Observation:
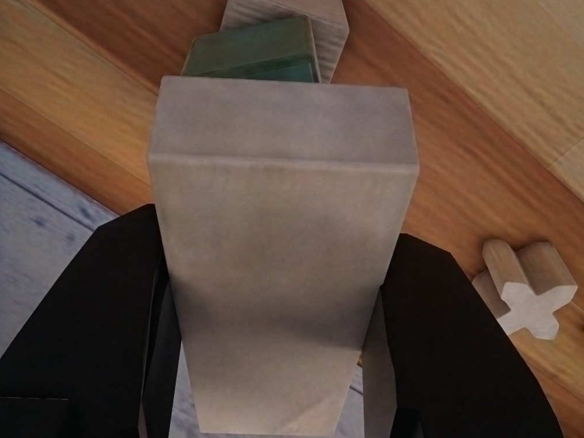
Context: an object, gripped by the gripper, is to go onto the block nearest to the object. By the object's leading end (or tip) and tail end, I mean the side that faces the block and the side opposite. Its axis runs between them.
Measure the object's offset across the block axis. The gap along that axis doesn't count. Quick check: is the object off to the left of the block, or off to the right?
It's off to the right.
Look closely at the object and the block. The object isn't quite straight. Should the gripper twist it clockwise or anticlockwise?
anticlockwise
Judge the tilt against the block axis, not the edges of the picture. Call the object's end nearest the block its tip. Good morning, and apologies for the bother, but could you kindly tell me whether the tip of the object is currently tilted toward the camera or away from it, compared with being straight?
Toward
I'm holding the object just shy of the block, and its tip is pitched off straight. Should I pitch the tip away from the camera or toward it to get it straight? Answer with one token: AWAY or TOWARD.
AWAY
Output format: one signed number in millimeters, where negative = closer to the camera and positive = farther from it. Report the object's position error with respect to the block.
10
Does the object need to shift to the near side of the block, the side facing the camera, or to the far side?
near
